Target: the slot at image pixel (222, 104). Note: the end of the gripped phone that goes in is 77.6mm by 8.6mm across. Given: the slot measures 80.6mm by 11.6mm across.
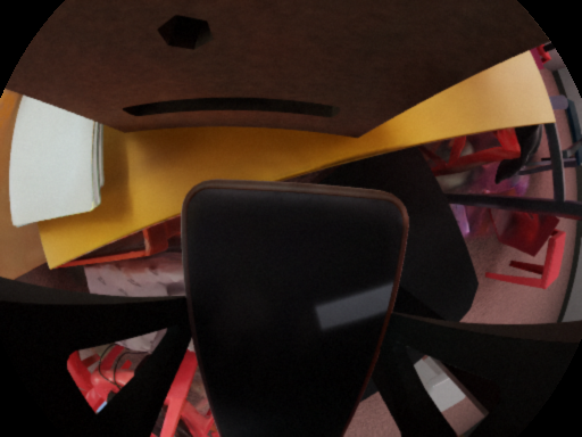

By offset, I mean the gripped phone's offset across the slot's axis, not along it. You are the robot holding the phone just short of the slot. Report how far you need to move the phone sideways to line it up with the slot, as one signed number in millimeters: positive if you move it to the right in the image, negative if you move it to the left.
-27.3 mm
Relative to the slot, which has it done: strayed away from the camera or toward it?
toward
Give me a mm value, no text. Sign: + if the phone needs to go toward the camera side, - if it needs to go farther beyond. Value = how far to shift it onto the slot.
-4.7
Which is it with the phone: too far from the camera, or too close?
Too close to the camera, 4.7 mm.
